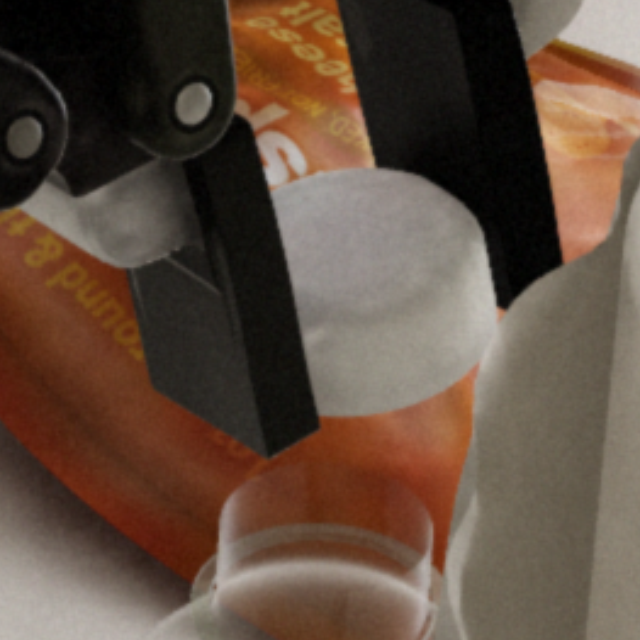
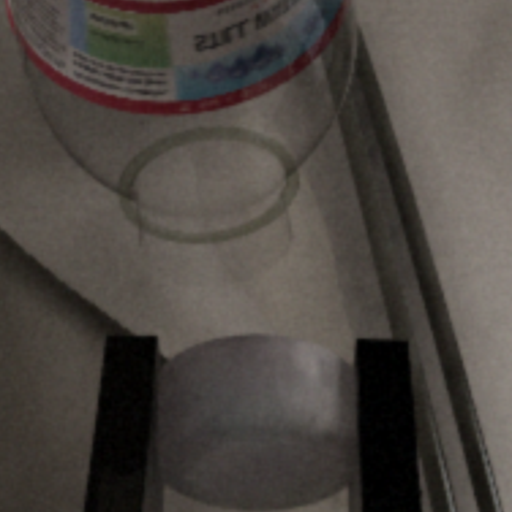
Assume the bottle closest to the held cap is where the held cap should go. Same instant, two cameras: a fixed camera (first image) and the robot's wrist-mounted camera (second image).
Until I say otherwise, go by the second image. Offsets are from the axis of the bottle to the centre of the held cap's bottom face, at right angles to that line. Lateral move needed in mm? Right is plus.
-2.6 mm
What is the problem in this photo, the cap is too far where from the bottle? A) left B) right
B
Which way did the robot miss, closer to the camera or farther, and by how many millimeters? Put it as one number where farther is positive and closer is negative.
+0.7 mm
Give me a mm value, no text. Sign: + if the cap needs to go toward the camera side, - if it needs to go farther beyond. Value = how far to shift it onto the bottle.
0.7
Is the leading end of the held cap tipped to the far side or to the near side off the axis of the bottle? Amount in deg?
6° to the far side
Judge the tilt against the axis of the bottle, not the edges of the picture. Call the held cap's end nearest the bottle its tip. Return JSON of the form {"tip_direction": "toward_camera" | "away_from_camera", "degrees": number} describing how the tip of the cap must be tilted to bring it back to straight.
{"tip_direction": "toward_camera", "degrees": 6}
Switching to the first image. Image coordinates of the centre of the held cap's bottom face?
(360, 333)
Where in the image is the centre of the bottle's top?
(326, 526)
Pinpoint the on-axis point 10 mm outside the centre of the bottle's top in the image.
(330, 451)
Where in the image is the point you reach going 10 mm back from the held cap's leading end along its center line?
(348, 256)
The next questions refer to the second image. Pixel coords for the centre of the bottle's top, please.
(217, 245)
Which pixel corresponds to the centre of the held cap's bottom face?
(257, 392)
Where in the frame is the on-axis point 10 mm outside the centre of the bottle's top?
(225, 302)
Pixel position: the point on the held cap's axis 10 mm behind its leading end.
(256, 458)
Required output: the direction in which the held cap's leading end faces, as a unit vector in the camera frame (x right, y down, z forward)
[0.03, -0.80, 0.61]
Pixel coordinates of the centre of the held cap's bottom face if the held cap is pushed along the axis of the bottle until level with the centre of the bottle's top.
(235, 245)
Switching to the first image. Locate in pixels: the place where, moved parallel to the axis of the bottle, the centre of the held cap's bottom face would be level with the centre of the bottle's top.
(349, 520)
